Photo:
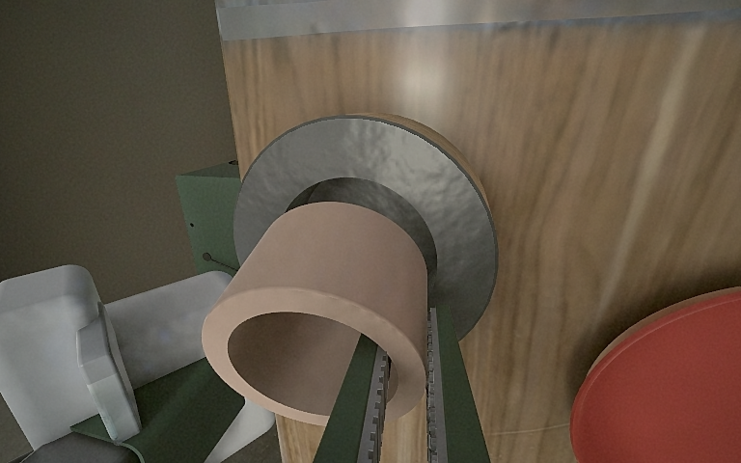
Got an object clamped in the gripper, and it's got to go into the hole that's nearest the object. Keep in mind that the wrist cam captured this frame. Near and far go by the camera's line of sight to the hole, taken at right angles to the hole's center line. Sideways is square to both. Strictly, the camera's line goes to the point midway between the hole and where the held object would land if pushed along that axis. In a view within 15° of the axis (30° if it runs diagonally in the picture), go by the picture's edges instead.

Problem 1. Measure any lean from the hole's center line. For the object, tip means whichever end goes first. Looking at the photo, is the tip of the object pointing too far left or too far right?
It's pointing too far left.
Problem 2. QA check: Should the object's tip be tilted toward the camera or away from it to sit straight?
The tip should be tilted 8° away from the camera.
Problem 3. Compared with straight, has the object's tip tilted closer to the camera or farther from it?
Closer to the camera.
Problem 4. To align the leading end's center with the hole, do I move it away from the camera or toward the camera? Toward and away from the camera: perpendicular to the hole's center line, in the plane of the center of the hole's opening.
Toward
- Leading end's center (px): [342, 274]
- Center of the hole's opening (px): [352, 259]
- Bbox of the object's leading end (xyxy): [261, 201, 426, 329]
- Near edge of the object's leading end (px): [385, 215]
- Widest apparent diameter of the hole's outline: 167 px
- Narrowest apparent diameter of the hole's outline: 143 px
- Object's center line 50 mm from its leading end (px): [311, 371]
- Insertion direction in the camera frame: [0.25, -0.36, 0.90]
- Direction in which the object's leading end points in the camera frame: [0.14, -0.57, 0.81]
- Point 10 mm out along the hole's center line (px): [346, 268]
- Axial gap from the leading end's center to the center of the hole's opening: 10 mm
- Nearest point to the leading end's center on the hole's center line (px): [346, 269]
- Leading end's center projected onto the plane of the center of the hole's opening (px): [348, 264]
